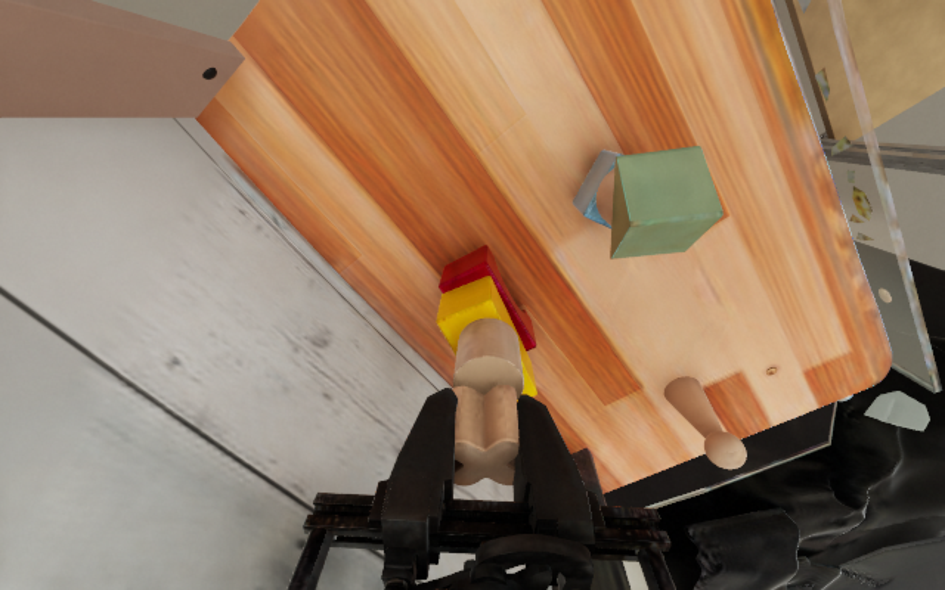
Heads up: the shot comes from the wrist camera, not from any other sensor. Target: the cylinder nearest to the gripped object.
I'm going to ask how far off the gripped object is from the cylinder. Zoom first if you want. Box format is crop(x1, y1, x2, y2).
crop(390, 310, 570, 490)
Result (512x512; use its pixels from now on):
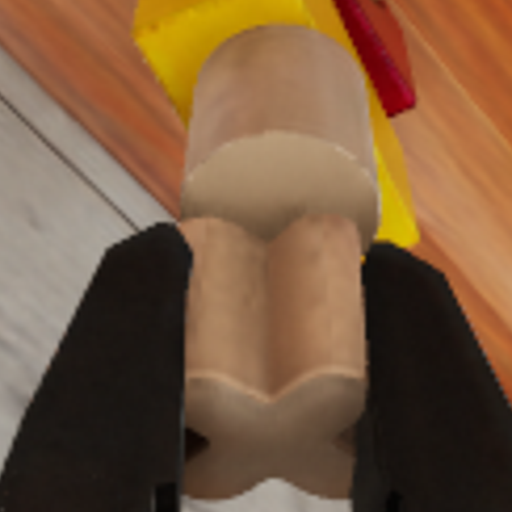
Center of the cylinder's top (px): (280, 215)
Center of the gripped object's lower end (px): (269, 280)
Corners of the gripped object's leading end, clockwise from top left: (170, 217), (358, 210), (360, 338), (188, 343)
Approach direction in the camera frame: [0.04, -0.45, 0.89]
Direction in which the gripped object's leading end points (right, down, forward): [0.02, -0.52, 0.85]
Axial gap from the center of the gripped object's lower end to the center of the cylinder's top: 0.0015 m
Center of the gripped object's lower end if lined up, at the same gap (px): (280, 223)
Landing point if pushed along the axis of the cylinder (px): (269, 272)
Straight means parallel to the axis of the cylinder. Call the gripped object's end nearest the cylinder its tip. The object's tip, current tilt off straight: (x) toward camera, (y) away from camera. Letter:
x
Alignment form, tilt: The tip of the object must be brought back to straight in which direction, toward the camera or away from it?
The tip must be brought back 5° away from the camera.
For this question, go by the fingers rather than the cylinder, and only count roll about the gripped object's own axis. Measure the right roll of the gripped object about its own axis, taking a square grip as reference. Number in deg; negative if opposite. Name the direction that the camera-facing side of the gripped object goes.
-7
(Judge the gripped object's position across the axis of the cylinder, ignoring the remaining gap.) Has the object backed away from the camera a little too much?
Yes
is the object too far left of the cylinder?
yes
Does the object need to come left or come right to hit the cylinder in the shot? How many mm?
Right, 1.6 mm
